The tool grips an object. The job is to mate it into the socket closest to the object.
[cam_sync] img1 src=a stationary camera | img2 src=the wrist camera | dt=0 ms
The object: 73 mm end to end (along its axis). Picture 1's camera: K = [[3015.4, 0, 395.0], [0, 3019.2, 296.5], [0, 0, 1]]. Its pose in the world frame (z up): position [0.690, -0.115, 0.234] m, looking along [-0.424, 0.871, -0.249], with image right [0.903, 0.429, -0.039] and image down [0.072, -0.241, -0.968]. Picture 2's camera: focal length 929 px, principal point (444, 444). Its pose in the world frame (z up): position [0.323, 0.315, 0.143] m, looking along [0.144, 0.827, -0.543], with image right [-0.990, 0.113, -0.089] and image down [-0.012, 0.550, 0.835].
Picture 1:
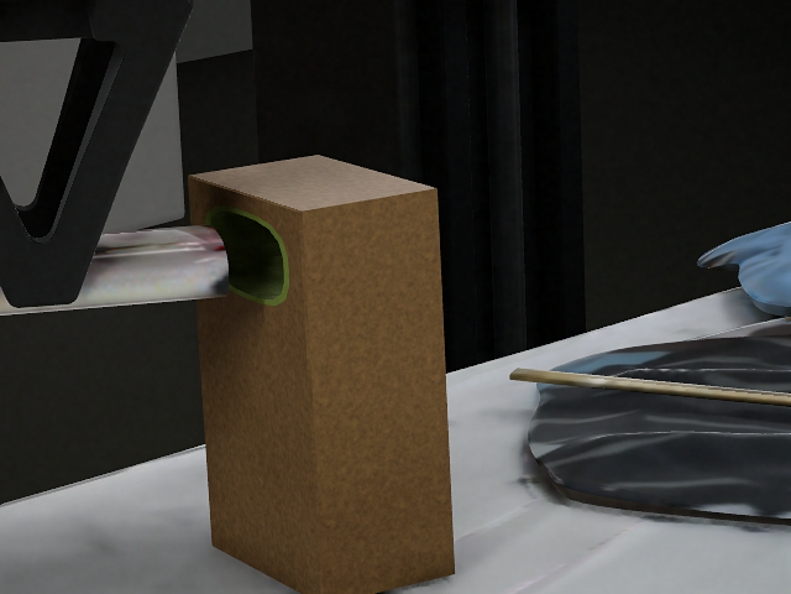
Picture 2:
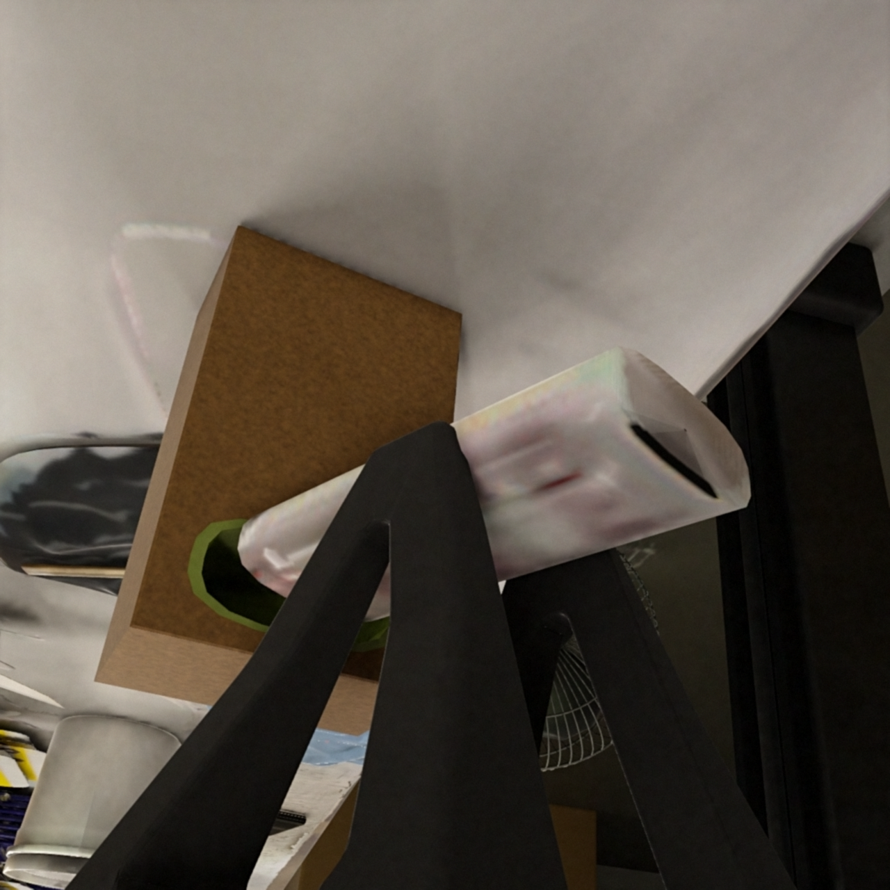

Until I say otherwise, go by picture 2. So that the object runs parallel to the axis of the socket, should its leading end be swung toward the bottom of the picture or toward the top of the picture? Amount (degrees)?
2° down
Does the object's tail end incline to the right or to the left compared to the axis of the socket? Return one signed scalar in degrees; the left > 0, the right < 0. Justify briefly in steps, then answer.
Leading end at (313, 570)
50 mm back along its center line: (539, 485)
If it were straight, that would be at (447, 437)
The difference has a component of 104.5 px to the right
At about 6.7 px/mm, that's 104.5 / 6.7 = 15.6 mm
Its tail end leans asin(15.6 / 50) = 18° that way, so its leading end points to the left
Final answer: -18
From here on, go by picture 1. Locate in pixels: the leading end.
(217, 260)
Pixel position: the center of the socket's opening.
(245, 255)
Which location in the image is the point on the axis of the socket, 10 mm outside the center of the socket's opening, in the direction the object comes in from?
(206, 261)
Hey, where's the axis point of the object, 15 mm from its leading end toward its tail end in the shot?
(150, 265)
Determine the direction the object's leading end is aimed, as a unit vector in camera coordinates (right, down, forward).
[0.98, -0.08, 0.20]
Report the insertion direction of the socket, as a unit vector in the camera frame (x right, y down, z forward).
[0.86, -0.16, 0.49]
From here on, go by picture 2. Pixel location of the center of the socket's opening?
(301, 585)
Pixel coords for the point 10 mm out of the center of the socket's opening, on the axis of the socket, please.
(321, 565)
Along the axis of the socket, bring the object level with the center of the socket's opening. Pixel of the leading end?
(299, 584)
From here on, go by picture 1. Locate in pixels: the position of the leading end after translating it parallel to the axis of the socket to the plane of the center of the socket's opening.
(246, 255)
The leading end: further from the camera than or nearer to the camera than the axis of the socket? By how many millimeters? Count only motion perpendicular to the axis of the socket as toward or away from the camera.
0.4 mm nearer
